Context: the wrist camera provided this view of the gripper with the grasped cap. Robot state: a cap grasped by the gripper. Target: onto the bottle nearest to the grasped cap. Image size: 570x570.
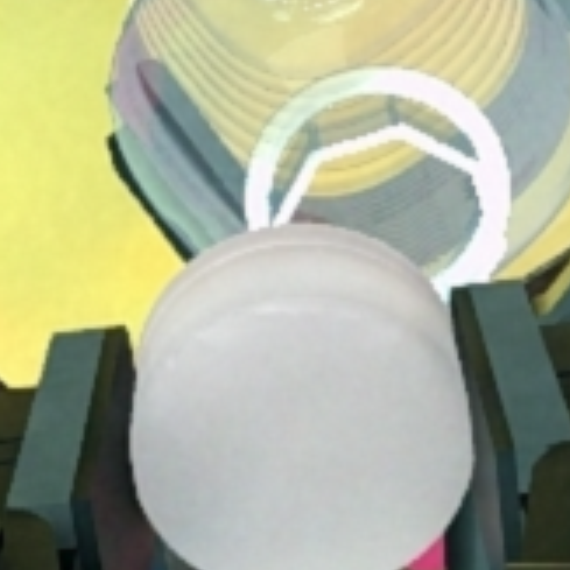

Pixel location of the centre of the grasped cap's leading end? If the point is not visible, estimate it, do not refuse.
[299, 369]

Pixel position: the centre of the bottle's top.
[388, 239]

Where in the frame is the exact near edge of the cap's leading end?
[269, 224]

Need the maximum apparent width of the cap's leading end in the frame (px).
324

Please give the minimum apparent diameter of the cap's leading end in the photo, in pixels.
285

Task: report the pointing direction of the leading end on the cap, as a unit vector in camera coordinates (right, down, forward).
[-0.07, -0.39, 0.92]

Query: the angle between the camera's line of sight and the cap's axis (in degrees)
28

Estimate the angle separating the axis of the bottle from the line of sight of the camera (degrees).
20

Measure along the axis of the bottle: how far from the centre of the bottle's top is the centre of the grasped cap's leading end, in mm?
26.5 mm

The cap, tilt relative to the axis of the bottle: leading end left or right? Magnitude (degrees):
2° right

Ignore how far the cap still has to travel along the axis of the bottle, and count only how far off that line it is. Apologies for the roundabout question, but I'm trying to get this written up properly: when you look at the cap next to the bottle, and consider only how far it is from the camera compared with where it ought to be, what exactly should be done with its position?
Move it closer to the camera

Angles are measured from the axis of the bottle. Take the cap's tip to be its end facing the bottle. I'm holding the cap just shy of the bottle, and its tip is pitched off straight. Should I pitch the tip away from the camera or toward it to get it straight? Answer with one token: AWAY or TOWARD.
AWAY

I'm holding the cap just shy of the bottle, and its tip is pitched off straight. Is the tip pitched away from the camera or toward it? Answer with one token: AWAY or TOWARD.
TOWARD
